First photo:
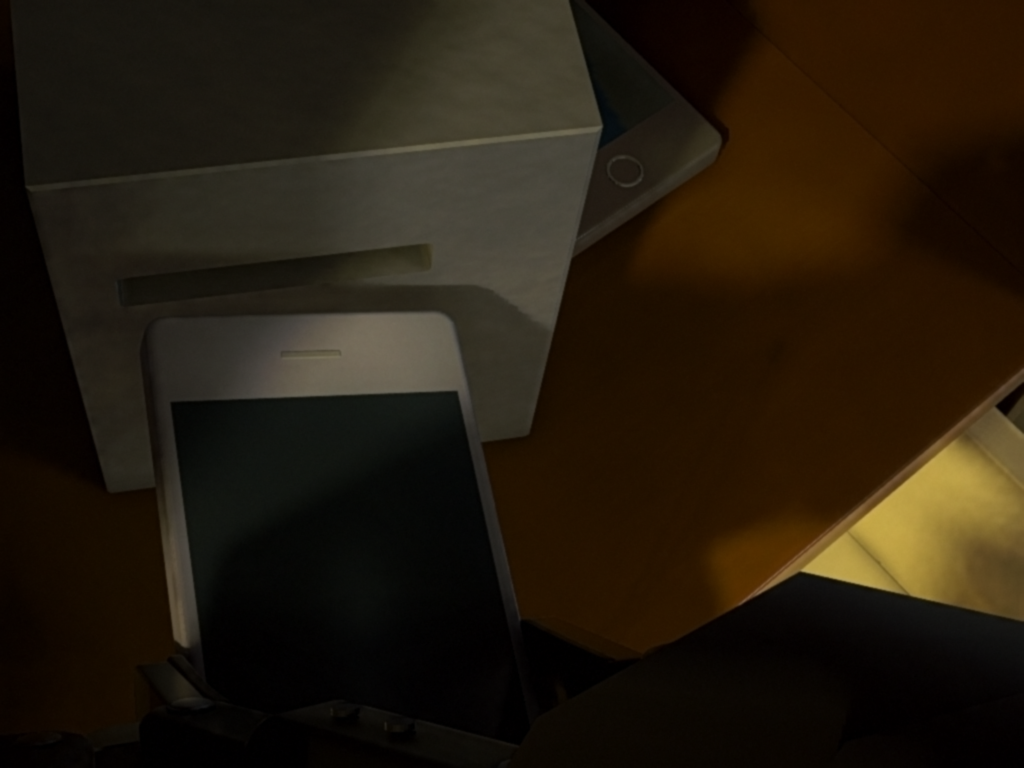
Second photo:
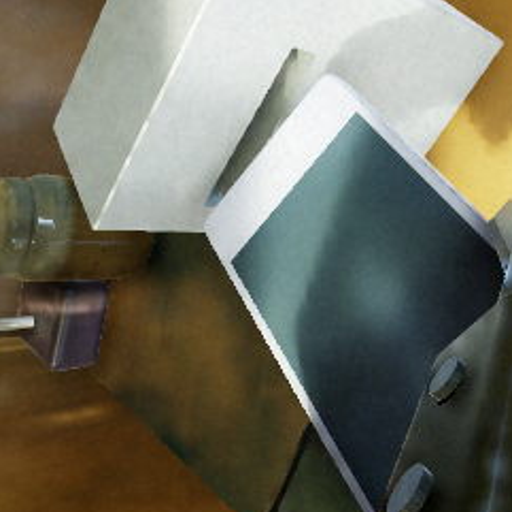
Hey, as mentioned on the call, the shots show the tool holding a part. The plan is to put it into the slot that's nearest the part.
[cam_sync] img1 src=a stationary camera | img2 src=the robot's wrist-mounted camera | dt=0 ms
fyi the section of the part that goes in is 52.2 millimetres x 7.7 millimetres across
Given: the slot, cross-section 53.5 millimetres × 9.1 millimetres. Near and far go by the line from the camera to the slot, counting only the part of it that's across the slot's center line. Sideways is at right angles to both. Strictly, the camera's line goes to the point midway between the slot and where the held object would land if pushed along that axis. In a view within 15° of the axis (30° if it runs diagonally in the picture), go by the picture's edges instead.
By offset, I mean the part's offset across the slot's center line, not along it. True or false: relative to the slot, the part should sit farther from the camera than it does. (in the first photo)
True

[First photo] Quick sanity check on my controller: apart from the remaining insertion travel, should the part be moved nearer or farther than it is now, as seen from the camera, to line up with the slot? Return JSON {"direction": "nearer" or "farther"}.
{"direction": "farther"}

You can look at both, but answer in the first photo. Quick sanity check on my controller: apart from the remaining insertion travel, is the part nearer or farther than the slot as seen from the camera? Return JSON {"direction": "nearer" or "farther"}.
{"direction": "nearer"}

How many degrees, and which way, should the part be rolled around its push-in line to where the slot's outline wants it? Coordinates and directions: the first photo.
13° counterclockwise.

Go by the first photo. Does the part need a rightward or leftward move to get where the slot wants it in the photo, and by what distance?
Leftward, 2.5 mm

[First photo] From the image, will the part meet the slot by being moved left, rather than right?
Yes
